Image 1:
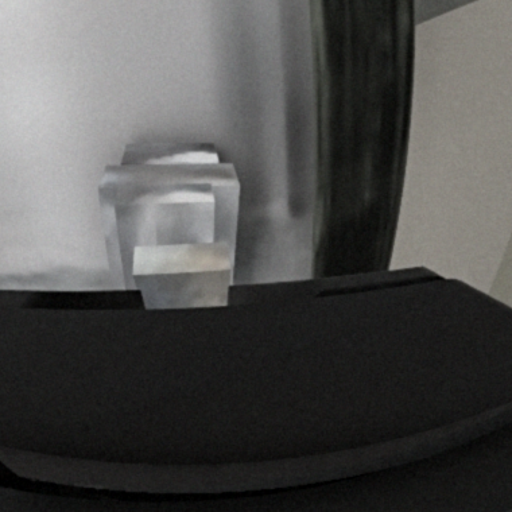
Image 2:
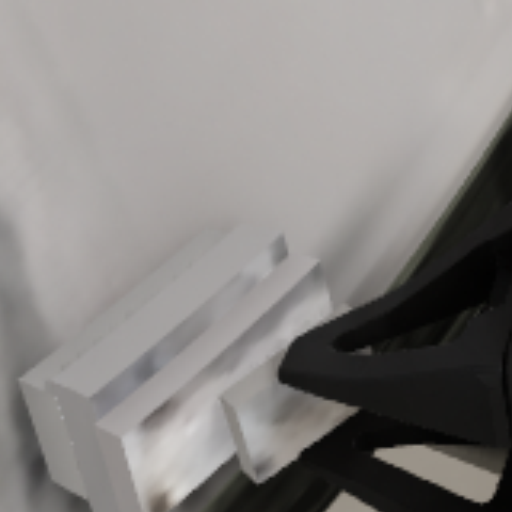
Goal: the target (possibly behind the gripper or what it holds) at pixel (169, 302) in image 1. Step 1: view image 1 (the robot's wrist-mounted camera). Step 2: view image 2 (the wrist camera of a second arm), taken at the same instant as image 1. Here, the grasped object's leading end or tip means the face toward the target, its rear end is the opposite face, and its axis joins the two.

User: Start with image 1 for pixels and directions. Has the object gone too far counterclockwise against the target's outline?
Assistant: Yes
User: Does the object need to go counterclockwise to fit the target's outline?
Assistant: No
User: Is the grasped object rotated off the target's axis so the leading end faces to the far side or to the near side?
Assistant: near side
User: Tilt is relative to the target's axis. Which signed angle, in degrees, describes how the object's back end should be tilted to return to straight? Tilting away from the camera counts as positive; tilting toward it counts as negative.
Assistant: -15°
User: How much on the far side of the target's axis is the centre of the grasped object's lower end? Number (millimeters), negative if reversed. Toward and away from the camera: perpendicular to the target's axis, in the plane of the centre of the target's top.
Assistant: -13.4
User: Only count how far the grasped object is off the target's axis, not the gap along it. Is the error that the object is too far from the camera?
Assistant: No
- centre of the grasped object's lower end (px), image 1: (185, 287)
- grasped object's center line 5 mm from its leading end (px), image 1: (186, 301)
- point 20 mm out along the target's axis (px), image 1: (170, 347)
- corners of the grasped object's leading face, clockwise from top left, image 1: (134, 246), (227, 241), (224, 317), (155, 321)
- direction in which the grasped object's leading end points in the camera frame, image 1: [-0.09, -0.69, 0.72]
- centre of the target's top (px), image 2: (239, 393)
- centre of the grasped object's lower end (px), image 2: (294, 387)
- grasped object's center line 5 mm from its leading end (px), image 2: (303, 394)
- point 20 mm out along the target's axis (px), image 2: (291, 413)
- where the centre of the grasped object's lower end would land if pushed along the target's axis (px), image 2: (276, 381)
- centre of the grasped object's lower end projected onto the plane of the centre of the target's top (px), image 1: (185, 272)
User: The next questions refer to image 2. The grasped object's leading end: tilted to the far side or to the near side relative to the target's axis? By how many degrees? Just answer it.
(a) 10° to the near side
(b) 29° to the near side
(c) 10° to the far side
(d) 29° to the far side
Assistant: c
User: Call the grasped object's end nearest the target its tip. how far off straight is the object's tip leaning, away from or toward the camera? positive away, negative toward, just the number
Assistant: +10°
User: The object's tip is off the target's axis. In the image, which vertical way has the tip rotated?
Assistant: Up
